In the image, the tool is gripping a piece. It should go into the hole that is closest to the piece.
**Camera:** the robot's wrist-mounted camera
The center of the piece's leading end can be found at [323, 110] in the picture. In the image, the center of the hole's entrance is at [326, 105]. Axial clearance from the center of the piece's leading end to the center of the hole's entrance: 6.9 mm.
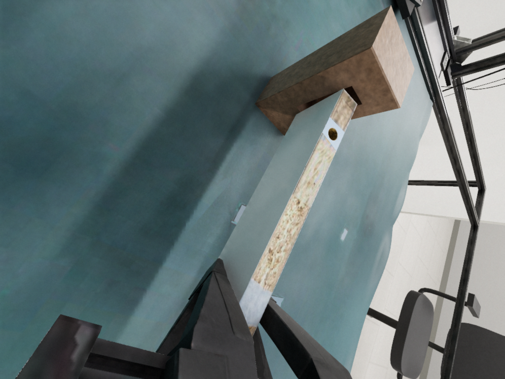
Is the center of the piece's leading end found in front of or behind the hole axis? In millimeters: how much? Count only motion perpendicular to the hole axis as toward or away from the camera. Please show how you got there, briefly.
Leading end at [323, 110], hole at [326, 105]
Gap along the axis ≈ 6.9 mm
Pushed straight in, it lands at [326, 103]
Its miss has a component of 1.7 px toward the viewer
Scale that way ≈ 0.92 px/mm
Offset = 1.7 / 0.92 = 1.8 mm
=> in front, 1.8 mm
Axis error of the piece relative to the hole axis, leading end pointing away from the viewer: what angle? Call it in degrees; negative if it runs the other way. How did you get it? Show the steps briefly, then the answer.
If it were straight, the piece would be seen about 48° from end-on
It's seen about 49° from end-on
Its rear end leans 49 - 48 = 1° away from the viewer, so its leading end points toward the viewer
=> -1
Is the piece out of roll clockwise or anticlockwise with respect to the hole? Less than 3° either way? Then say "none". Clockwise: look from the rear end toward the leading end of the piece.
anticlockwise
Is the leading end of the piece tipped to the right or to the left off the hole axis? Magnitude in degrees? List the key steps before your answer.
Leading end at [323, 110]
50 mm back along its center line: [298, 159]
If it were straight, that would be at [298, 159]
The difference has a component of 0.4 px to the left
At about 1.34 px/mm, that's 0.4 / 1.34 = 0.3 mm
Its rear end leans asin(0.3 / 50) = 0° that way
=> 0°
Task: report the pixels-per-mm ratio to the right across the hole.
1.2
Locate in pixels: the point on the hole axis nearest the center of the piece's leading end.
[322, 111]
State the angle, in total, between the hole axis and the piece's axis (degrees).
1°
